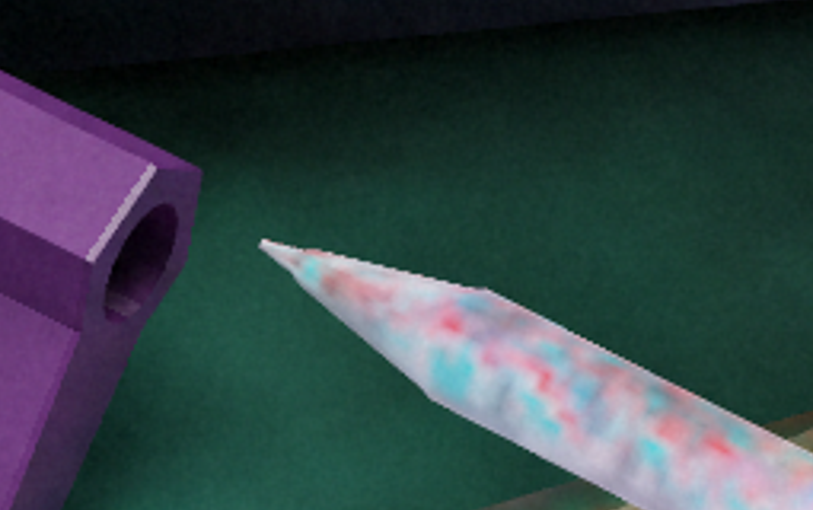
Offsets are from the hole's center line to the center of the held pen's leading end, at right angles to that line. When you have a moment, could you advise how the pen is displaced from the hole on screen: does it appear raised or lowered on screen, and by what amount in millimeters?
Raised, 5.0 mm
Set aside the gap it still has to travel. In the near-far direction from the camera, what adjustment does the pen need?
Move it farther from the camera.
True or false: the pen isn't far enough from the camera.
True
